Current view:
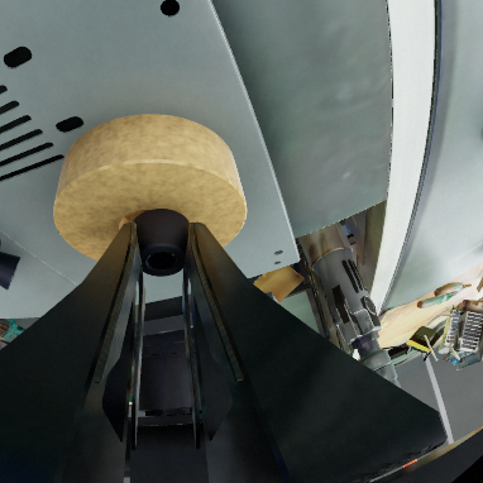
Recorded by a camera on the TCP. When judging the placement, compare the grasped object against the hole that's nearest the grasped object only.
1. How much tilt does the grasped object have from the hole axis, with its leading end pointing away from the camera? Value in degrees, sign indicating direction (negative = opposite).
13
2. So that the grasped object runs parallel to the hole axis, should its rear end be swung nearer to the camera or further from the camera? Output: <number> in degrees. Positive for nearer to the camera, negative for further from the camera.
-13
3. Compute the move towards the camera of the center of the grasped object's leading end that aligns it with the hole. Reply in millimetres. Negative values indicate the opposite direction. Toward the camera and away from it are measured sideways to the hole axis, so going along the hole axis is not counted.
-3.0
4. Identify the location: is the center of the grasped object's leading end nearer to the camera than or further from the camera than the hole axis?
Nearer
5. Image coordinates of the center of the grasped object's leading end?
(160, 230)
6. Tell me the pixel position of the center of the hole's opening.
(150, 227)
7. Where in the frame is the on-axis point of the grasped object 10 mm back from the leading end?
(161, 255)
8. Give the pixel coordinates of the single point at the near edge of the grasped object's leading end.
(159, 207)
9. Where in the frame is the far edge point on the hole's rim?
(151, 243)
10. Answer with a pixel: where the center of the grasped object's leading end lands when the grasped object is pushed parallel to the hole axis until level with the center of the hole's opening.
(159, 221)
